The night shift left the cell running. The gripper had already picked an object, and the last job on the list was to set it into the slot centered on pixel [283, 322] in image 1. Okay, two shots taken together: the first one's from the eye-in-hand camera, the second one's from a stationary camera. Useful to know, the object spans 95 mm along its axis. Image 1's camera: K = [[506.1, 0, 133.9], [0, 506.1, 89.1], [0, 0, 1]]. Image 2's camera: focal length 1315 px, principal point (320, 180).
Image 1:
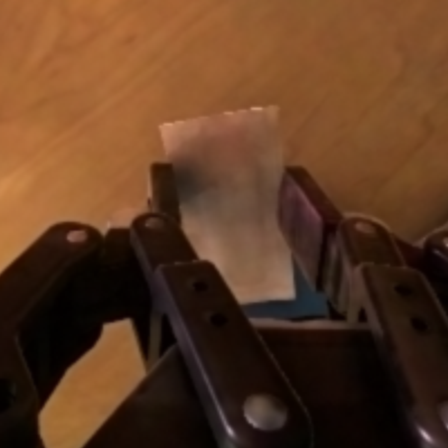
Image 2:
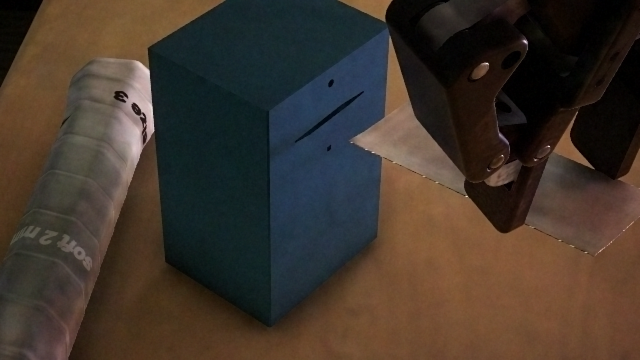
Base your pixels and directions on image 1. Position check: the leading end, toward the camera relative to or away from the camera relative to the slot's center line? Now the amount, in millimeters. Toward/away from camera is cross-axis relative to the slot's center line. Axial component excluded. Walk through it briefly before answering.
Image 1: leading end at (249, 303), slot at (283, 322)
Image 2: leading end at (383, 117), slot at (330, 116)
Let g be the gap along the axis, d the offset away from image 1's camera, and s the offset to the right in image 1
s ≈ -11.2 mm
In image 1 it looks 8.5 mm out along the axis: 0.6 g + 0.8 d + 0.03 s = 8.5
In image 2 it looks 16.3 mm out along the axis: 0.87 g + 0.35 d - 0.34 s = 16.3
Solving: g = 14.2 mm, d = 0.4 mm
Answer: Away, 0.4 mm
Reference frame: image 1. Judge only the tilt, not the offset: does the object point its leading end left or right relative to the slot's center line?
Left
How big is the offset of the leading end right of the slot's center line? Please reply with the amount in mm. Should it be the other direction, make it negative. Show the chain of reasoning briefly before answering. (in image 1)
Leading end at (249, 303), slot at (283, 322)
Gap along the axis ≈ 14.2 mm
Pushed straight in, it lands at (256, 326)
Its miss has a component of 27.7 px left
Scale that way ≈ 2.47 px/mm
Offset = 27.7 / 2.47 = 11.2 mm
Answer: -11.2
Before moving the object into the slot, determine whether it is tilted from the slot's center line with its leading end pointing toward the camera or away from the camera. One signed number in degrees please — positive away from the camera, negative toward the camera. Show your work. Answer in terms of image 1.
If it were straight, the object would be seen about 39° from end-on
It's seen about 33° from end-on
Its rear end leans 39 - 33 = 6° toward the camera, so its leading end points away from the camera
Answer: 6
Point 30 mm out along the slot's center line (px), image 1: (271, 270)
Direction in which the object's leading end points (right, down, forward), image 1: [0.22, 0.82, 0.53]
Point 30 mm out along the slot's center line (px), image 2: (400, 153)
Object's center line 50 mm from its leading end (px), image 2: (503, 171)
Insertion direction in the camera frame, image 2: [-0.77, -0.42, 0.48]
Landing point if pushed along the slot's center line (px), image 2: (350, 101)
